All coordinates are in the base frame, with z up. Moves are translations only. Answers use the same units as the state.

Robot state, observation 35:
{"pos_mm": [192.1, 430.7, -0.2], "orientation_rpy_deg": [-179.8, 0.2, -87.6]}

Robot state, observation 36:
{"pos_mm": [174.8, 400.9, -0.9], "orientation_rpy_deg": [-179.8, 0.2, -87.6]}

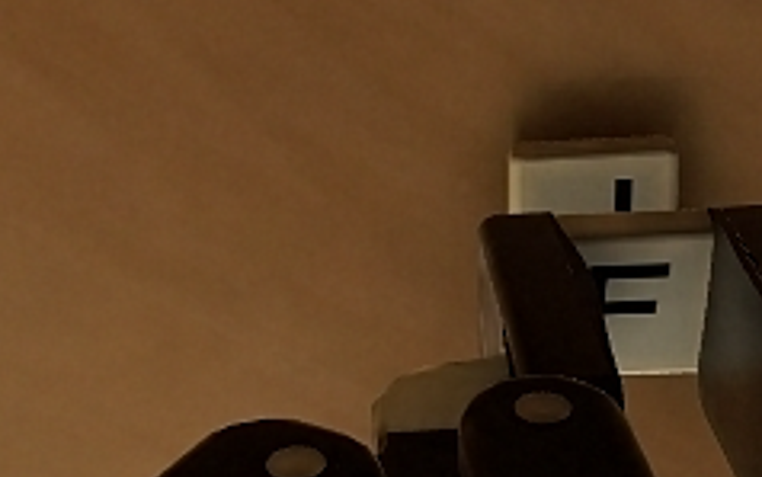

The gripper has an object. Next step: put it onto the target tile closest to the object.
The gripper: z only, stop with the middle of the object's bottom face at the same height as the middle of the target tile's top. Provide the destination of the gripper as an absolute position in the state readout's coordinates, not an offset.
[174.8, 400.9, -25.0]
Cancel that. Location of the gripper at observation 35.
[192.1, 430.7, -0.2]
